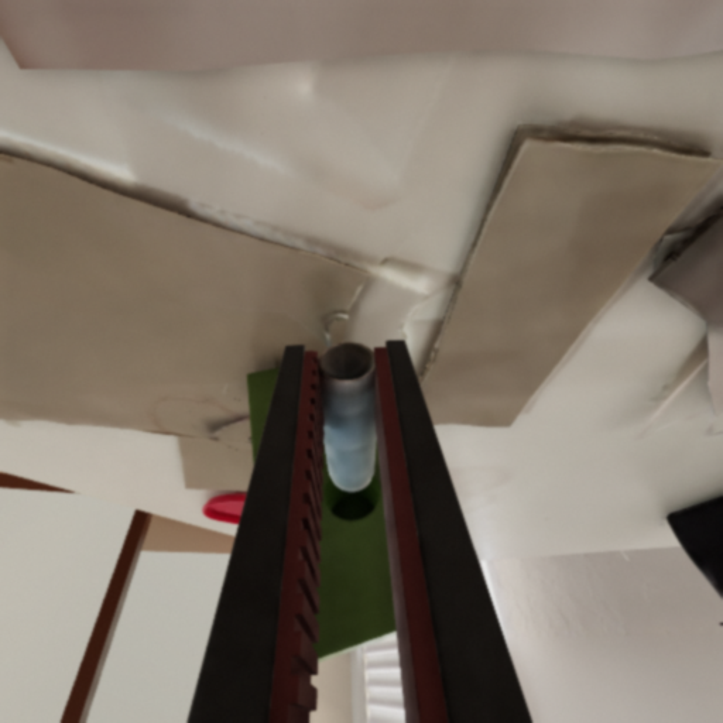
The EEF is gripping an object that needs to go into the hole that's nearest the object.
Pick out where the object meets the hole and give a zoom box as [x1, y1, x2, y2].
[240, 340, 490, 590]
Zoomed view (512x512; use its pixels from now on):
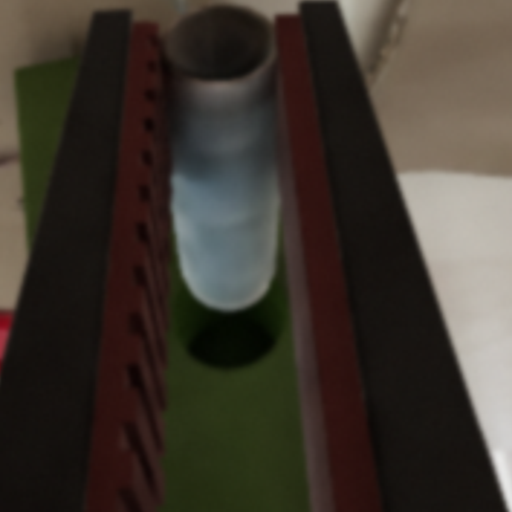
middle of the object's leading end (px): (229, 273)
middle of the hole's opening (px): (229, 311)
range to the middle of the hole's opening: 14.7 cm
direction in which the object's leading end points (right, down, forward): [0.00, 0.73, 0.68]
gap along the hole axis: 21.6 mm
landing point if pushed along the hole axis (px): (231, 320)
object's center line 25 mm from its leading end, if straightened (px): (225, 201)
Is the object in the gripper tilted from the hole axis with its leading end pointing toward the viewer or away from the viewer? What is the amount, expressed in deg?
6.2 degrees toward
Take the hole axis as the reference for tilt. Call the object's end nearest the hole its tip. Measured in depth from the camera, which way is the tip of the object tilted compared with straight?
Toward the camera
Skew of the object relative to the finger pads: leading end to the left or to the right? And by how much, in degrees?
0.6 degrees left
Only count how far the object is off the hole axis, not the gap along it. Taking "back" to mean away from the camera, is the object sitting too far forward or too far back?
too far forward
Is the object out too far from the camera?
No
